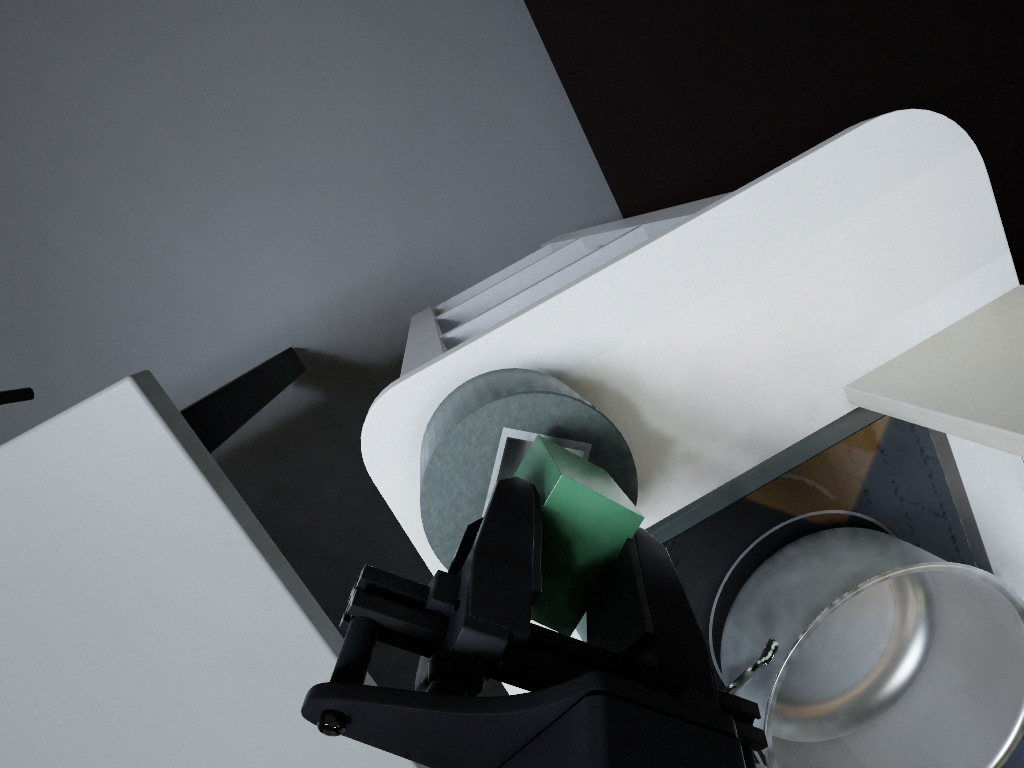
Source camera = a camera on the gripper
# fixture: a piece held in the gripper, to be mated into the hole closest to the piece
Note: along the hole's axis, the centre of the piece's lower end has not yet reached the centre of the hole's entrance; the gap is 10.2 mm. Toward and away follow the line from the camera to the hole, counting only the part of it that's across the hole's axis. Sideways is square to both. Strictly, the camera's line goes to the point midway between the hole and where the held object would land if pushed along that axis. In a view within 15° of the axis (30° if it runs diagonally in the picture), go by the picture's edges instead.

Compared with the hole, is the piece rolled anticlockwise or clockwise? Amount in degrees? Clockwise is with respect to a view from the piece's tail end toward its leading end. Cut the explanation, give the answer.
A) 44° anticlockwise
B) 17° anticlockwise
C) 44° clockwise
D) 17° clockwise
D
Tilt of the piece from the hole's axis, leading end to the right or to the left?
Right
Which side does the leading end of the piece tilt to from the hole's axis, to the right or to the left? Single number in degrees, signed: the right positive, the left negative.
2
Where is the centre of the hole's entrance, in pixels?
[532, 499]
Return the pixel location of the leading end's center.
[541, 503]
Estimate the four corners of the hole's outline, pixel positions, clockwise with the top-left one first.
[507, 436], [584, 451], [556, 559], [480, 547]
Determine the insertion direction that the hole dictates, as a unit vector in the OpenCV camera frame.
[-0.15, -0.19, 0.97]
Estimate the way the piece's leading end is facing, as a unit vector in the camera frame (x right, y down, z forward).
[-0.12, -0.20, 0.97]
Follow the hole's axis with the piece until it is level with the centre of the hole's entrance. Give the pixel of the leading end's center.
[535, 491]
